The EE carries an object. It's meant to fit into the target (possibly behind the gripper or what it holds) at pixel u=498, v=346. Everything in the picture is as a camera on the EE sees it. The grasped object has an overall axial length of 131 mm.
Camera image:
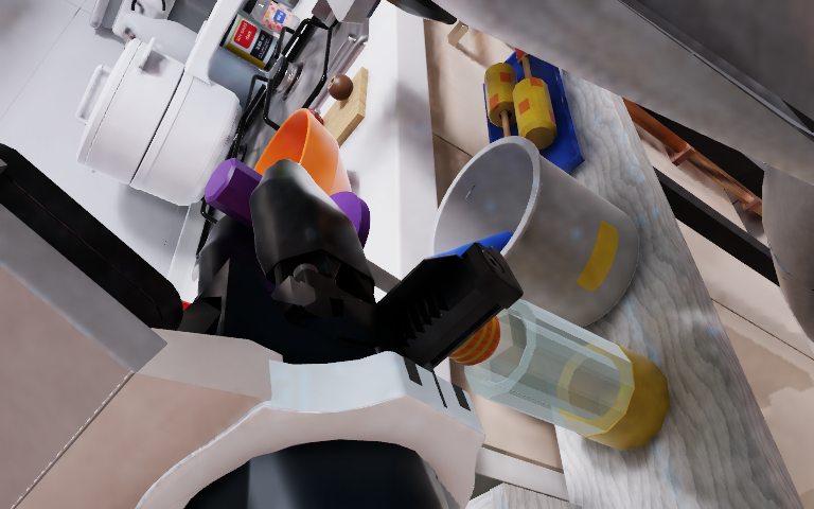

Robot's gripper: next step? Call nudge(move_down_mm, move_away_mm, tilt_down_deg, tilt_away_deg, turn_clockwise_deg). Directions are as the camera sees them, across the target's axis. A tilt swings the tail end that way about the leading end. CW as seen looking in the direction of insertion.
nudge(-0.4, 4.6, 6, 10, 0)
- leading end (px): (480, 339)
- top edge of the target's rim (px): (513, 309)
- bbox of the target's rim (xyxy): [472, 309, 525, 385]
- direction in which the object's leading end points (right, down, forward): [0.68, 0.45, 0.58]
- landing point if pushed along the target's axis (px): (503, 349)
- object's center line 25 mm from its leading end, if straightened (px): (433, 320)
